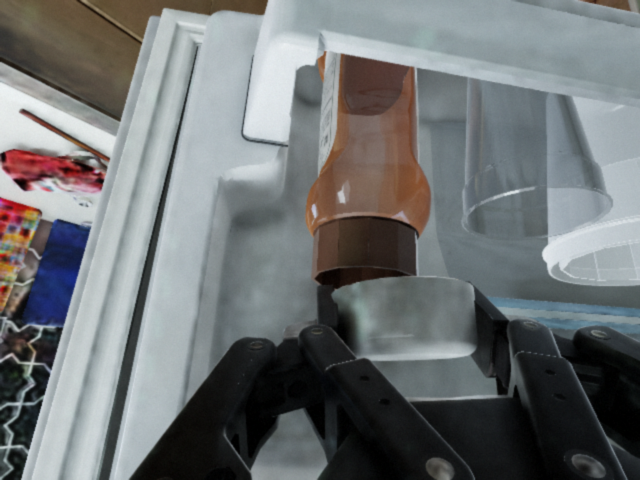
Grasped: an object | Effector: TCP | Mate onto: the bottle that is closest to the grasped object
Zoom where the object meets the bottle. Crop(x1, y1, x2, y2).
crop(260, 100, 640, 480)
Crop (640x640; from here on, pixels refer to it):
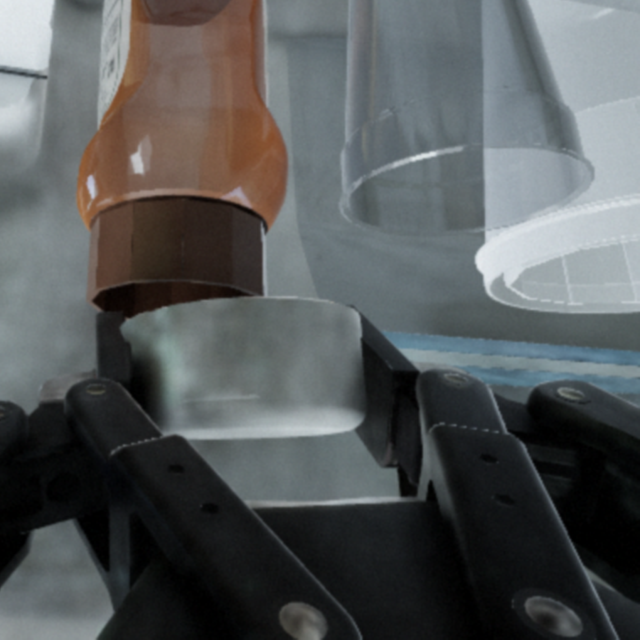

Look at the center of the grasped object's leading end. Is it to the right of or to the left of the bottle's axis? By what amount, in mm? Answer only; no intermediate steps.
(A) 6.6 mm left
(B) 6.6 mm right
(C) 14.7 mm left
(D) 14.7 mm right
D

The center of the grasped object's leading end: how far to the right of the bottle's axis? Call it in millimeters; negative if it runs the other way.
14.7

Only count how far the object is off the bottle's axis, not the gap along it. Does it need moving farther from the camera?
Yes.

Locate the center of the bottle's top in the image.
(175, 305)

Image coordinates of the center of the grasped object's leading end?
(235, 325)

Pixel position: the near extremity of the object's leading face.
(242, 296)

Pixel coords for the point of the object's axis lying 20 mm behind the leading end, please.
(243, 414)

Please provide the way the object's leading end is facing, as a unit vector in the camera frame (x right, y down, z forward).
[-0.01, -0.94, 0.34]

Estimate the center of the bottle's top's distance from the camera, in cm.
17.6 cm

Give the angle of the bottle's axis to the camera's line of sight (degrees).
76°

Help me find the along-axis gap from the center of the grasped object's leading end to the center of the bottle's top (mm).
8.9 mm

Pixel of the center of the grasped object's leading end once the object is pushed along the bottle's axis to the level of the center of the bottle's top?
(234, 288)
